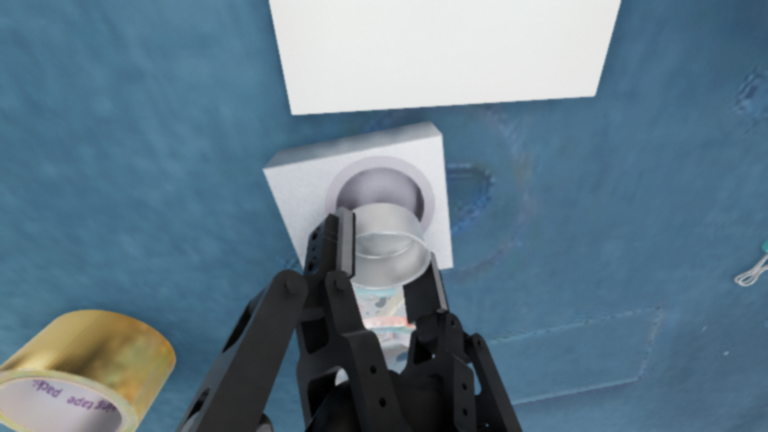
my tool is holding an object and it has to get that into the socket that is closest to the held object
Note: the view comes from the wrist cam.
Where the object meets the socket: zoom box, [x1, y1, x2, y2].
[270, 120, 460, 310]
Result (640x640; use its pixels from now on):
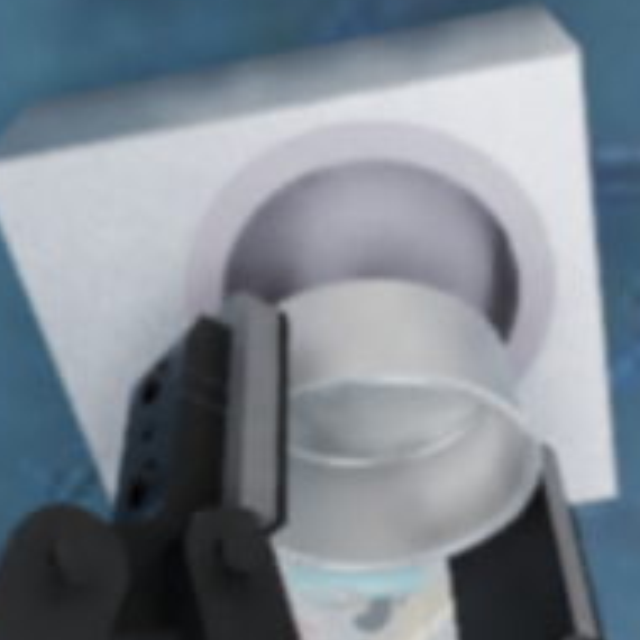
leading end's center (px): [365, 377]
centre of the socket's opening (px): [371, 300]
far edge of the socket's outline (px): [381, 423]
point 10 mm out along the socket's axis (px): [374, 329]
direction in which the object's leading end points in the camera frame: [-0.08, -0.72, 0.69]
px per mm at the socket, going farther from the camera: 5.3
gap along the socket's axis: 7 mm
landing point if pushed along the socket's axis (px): [363, 355]
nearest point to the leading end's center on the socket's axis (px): [373, 321]

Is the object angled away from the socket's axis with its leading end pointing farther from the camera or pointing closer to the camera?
closer

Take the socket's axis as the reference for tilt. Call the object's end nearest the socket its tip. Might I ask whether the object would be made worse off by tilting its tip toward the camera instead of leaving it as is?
Yes

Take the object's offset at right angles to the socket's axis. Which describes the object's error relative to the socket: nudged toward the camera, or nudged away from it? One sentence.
It's nudged away from the camera.

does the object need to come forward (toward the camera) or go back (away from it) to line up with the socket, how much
forward, 11 mm
